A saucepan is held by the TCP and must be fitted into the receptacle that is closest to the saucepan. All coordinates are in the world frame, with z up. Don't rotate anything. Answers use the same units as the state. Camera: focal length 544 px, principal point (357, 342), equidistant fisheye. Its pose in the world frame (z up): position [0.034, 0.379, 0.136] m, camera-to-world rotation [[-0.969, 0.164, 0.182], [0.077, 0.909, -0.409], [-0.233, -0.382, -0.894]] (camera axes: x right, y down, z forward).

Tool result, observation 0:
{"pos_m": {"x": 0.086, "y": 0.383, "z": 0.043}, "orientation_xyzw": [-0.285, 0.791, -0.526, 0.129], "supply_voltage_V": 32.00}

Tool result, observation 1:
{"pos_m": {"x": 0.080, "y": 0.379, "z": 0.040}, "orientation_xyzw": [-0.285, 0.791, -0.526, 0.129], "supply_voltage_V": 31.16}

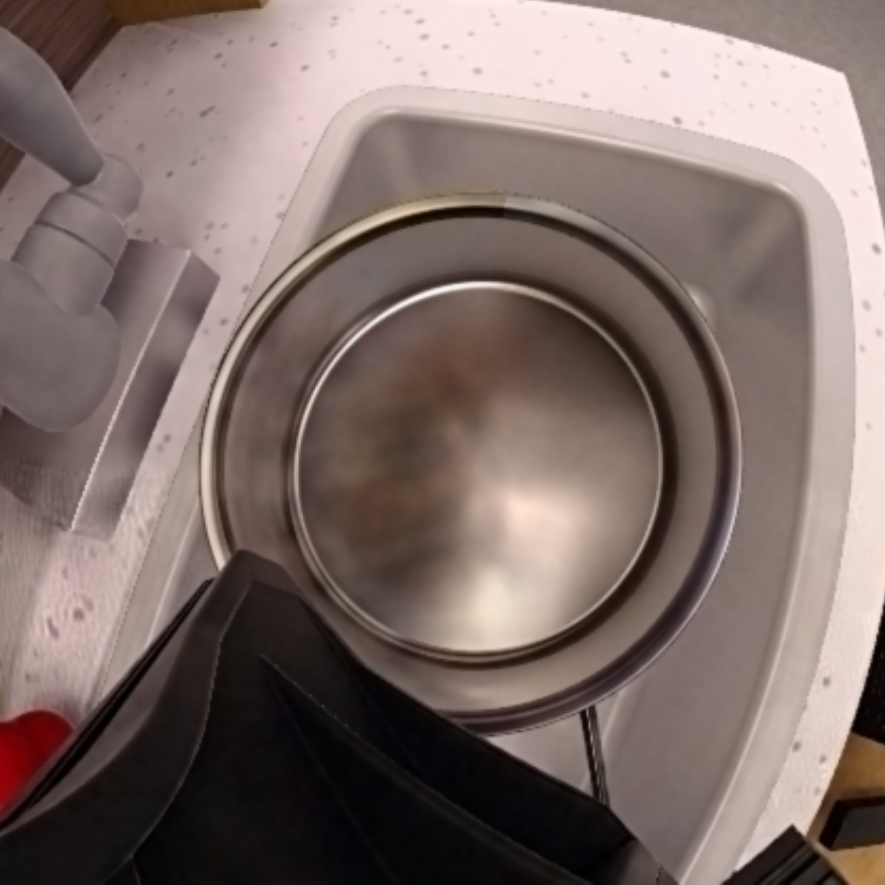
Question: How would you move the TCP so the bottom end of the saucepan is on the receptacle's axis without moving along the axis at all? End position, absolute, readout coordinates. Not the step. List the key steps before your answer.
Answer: Now at {"x": 0.080, "y": 0.379, "z": 0.040}
Move by {"x": -0.009, "y": 0.007, "z": 0.000}
x: 0.080 - 0.009 = 0.071
y: 0.379 + 0.007 = 0.386
z: 0.040 + 0.000 = 0.040
Final answer: {"x": 0.071, "y": 0.386, "z": 0.040}
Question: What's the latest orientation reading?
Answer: [-0.285, 0.791, -0.526, 0.129]
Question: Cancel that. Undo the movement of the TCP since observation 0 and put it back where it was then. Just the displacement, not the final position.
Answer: {"x": 0.006, "y": 0.004, "z": 0.003}
